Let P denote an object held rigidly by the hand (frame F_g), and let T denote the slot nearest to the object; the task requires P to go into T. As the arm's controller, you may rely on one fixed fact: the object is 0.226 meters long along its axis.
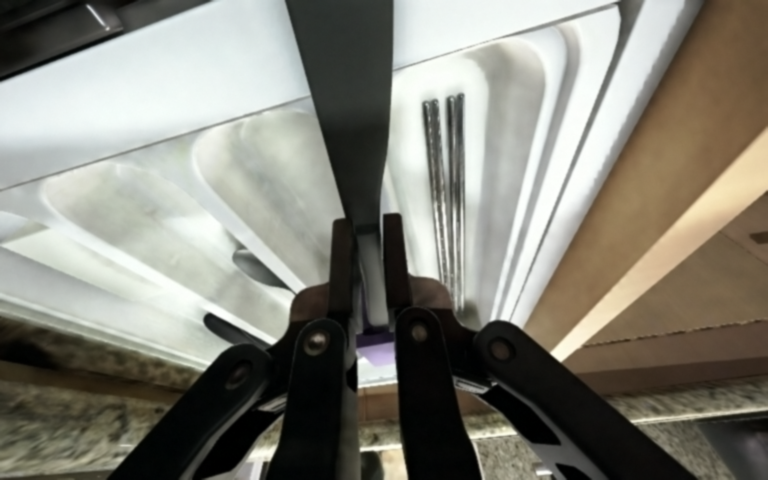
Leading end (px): (383, 325)
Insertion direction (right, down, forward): [0.24, 0.63, 0.74]

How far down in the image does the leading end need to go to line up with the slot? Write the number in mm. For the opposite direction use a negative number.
2.7
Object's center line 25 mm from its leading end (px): (381, 313)
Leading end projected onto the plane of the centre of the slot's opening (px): (384, 325)

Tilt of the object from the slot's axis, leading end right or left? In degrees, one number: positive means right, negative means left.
-11

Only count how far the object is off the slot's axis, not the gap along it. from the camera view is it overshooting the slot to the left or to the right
to the right

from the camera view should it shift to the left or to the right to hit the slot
to the left

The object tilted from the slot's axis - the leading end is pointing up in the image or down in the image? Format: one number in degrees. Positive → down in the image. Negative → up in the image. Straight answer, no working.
-3
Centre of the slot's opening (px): (374, 330)
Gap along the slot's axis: 1.4 mm
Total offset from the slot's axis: 7.7 mm
